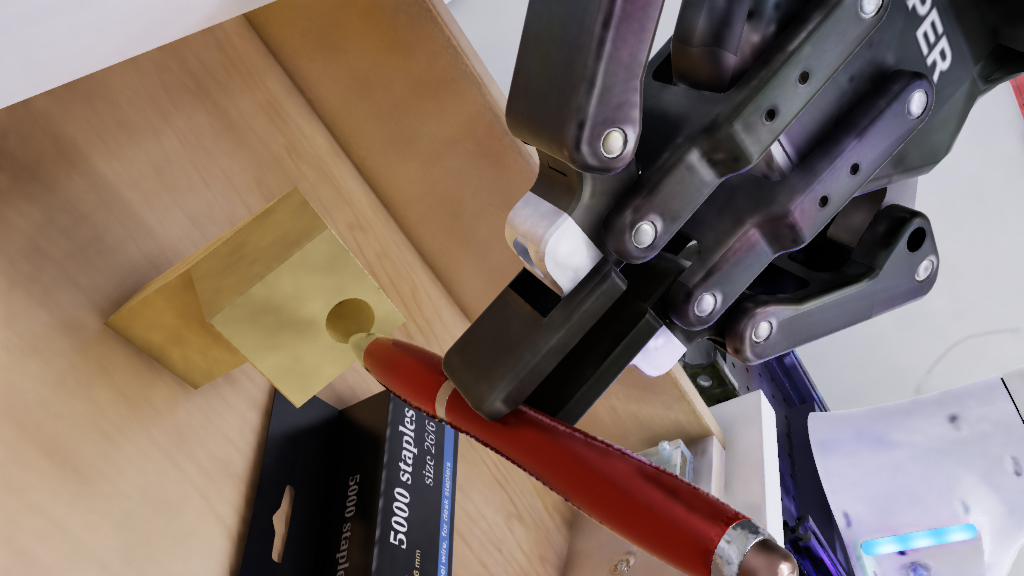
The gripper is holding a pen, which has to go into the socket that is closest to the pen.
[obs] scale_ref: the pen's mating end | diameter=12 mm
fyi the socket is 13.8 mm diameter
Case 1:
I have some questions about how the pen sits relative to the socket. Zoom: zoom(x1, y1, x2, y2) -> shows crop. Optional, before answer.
zoom(260, 270, 490, 500)
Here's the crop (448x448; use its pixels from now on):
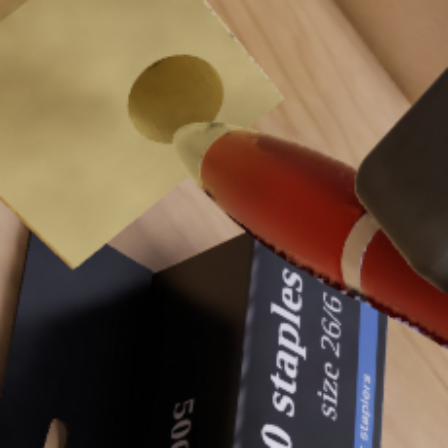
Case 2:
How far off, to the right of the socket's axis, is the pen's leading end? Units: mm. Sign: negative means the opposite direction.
-1
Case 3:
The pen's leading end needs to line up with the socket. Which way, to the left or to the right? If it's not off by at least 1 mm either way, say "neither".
right
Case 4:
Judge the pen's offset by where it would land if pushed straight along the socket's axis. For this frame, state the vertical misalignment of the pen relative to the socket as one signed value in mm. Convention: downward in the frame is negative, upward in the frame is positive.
-2 mm
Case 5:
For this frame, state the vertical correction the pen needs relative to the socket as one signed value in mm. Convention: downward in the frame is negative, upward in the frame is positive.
+2 mm
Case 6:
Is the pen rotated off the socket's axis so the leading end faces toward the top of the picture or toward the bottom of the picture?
down
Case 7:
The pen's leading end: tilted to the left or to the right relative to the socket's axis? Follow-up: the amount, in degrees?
left, 10°
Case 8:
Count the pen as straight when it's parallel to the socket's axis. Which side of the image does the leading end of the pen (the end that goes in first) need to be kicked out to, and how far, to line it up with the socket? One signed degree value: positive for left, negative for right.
-10°
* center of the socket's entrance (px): [176, 99]
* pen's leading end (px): [185, 138]
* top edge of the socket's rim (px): [172, 55]
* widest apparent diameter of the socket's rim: 100 px
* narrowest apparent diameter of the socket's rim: 84 px
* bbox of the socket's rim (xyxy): [127, 54, 223, 143]
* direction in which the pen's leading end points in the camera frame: [-0.57, -0.18, 0.80]
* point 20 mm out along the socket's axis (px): [218, 162]
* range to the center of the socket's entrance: 22.4 cm
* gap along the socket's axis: 9 mm
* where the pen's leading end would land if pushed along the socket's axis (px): [167, 111]
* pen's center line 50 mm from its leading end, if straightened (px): [312, 335]
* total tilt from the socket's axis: 14°
